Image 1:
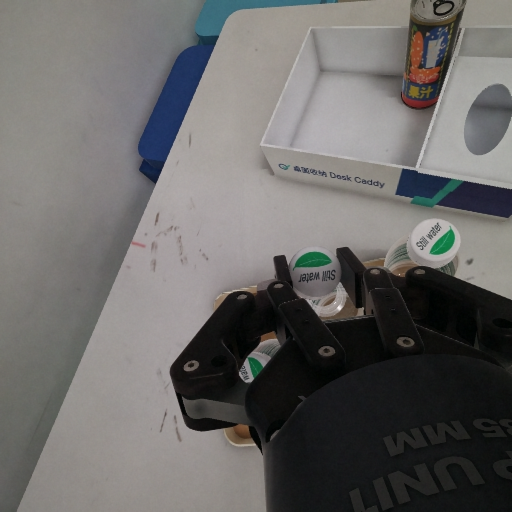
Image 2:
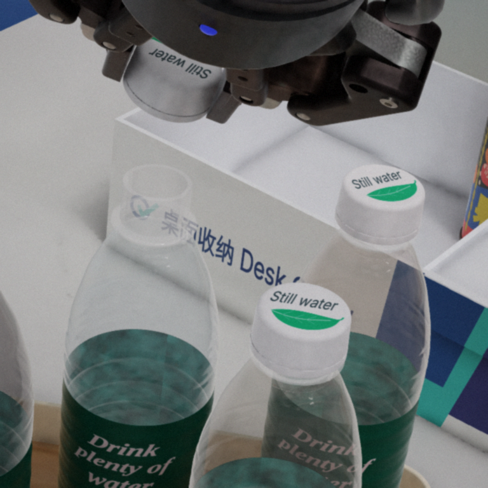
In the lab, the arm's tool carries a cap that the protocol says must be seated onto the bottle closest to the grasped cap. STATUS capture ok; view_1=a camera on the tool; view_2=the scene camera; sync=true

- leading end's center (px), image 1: (312, 274)
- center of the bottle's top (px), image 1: (321, 291)
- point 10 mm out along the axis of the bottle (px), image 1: (319, 288)
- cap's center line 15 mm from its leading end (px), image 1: (315, 270)
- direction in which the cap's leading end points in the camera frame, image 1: [0.06, 0.21, 0.98]
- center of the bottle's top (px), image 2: (157, 181)
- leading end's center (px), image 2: (166, 91)
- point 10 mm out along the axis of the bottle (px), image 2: (159, 158)
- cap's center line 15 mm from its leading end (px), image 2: (179, 59)
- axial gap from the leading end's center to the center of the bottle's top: 35.0 mm
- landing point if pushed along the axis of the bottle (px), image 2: (158, 175)
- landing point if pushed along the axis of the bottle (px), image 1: (320, 285)
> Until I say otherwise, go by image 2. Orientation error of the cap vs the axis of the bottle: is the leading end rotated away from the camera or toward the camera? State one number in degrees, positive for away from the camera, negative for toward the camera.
9.4
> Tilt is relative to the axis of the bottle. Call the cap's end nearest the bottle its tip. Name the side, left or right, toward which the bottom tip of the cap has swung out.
left
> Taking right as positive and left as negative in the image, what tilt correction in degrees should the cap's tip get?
13.5°
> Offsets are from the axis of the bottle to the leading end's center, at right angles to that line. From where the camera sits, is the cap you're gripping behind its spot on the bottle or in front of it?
Behind
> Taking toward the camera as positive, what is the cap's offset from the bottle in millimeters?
-4.4 mm
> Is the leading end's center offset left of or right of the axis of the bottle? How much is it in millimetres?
right, 0.3 mm
